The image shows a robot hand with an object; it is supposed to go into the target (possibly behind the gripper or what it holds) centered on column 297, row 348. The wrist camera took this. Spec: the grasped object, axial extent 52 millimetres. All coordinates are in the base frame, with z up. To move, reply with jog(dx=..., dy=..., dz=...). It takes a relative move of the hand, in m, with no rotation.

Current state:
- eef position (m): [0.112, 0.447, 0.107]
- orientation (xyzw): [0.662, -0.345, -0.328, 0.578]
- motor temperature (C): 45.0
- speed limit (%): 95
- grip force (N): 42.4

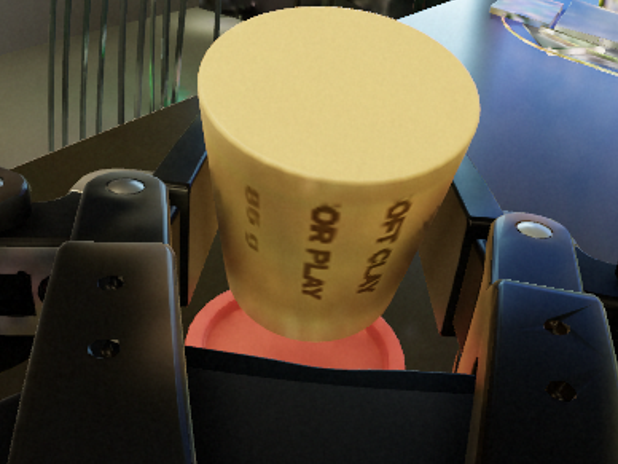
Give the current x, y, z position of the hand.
[0.112, 0.447, 0.107]
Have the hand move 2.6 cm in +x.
jog(dx=0.026, dy=0.000, dz=0.000)
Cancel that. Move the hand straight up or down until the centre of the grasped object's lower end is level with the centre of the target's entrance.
jog(dx=0.000, dy=0.000, dz=-0.025)
